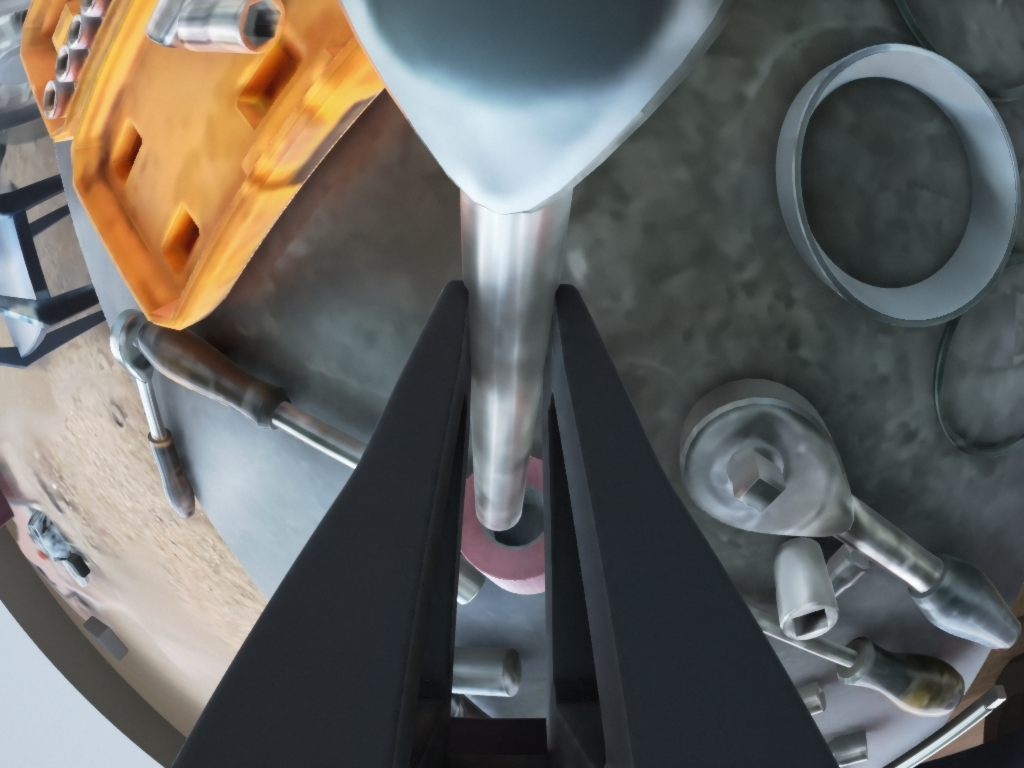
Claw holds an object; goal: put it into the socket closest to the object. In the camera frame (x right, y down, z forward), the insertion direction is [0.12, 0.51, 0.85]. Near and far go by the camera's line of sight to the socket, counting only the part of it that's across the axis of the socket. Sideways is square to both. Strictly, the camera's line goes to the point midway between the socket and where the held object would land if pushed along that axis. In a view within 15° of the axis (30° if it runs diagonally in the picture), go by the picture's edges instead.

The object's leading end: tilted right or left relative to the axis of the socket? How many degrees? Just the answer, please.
Left, 12°

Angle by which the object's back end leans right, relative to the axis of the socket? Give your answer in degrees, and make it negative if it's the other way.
12

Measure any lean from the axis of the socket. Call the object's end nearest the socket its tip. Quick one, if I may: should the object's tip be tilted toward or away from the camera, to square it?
Away

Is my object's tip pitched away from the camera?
No.

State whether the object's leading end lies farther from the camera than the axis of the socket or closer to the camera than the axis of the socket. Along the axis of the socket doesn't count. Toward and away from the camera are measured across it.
Farther

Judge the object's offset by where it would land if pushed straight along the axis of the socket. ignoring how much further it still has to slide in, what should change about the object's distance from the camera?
make it closer
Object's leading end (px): (498,511)
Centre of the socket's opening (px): (515,515)
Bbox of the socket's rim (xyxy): [484, 485, 547, 546]
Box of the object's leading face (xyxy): [475, 491, 521, 532]
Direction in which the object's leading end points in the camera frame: [-0.05, 0.62, 0.79]
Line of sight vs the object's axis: 23°
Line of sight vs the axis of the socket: 17°
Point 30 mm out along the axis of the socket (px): (499,480)
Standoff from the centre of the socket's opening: 4 mm
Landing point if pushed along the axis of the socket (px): (500,515)
